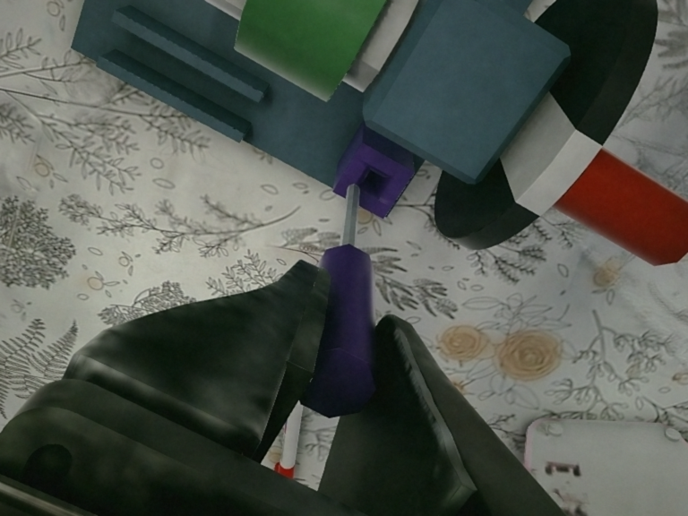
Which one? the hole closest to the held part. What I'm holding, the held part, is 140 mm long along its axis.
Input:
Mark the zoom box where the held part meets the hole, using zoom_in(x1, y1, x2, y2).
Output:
zoom_in(270, 140, 410, 280)
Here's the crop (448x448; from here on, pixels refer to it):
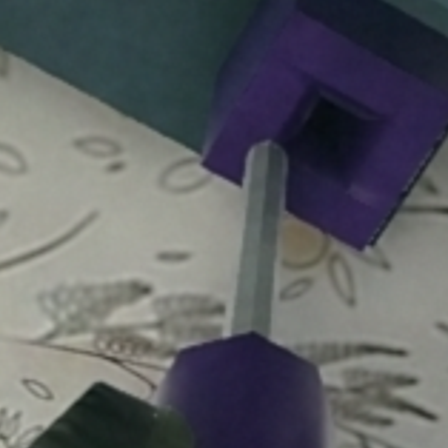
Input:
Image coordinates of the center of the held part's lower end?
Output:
(267, 156)
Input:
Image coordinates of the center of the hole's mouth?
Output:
(329, 135)
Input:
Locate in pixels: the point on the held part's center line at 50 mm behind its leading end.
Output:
(254, 284)
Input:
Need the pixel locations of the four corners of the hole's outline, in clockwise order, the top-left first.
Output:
(314, 81), (387, 121), (344, 187), (273, 149)
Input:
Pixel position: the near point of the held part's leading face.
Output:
(268, 138)
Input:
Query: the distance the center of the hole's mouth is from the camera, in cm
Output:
24.8 cm
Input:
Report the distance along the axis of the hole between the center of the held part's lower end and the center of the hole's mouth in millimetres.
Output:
5.0 mm
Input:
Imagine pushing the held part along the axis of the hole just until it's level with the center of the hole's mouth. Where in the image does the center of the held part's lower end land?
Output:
(269, 141)
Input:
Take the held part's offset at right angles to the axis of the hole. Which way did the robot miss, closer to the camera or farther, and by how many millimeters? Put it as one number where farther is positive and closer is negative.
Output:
+1.4 mm
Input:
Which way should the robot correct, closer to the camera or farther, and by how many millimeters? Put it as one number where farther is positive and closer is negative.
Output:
-1.4 mm
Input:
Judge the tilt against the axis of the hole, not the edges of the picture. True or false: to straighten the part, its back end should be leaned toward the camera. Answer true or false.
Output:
false
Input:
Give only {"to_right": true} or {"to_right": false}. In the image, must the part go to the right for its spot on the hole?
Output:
{"to_right": true}
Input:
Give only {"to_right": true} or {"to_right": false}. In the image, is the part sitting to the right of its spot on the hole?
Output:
{"to_right": false}
